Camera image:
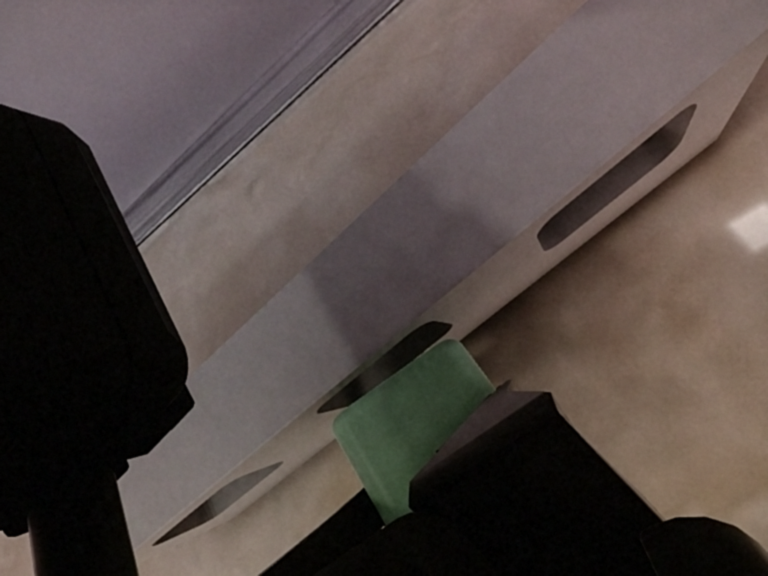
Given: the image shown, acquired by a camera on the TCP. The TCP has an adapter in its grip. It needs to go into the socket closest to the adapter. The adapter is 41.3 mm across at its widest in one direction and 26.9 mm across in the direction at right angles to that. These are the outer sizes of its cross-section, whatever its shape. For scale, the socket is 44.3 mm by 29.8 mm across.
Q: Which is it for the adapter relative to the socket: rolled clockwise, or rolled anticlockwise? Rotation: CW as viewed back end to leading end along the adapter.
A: Clockwise
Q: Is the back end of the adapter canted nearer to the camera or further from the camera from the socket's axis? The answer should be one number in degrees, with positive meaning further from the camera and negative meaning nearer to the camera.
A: 0
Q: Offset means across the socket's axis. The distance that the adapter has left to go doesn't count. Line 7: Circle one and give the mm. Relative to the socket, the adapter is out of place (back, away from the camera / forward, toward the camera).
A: Forward, toward the camera, 5.7 mm
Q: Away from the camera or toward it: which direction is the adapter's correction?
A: Away from the camera.
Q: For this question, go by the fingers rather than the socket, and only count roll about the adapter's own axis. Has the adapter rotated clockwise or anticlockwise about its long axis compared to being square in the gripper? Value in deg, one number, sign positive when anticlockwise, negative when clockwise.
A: -20
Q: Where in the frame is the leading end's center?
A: (396, 381)
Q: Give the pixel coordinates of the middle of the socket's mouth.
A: (387, 367)
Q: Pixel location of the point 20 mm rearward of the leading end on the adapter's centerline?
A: (437, 443)
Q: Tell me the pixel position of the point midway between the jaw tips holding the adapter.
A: (458, 448)
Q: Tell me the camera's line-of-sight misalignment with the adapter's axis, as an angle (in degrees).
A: 80°
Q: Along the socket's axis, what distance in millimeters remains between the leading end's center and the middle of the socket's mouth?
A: 5.9 mm
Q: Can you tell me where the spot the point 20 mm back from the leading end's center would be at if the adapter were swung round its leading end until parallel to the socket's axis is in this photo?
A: (437, 443)
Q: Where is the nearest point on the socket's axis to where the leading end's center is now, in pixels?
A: (398, 384)
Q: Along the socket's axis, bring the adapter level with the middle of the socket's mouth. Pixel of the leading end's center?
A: (385, 364)
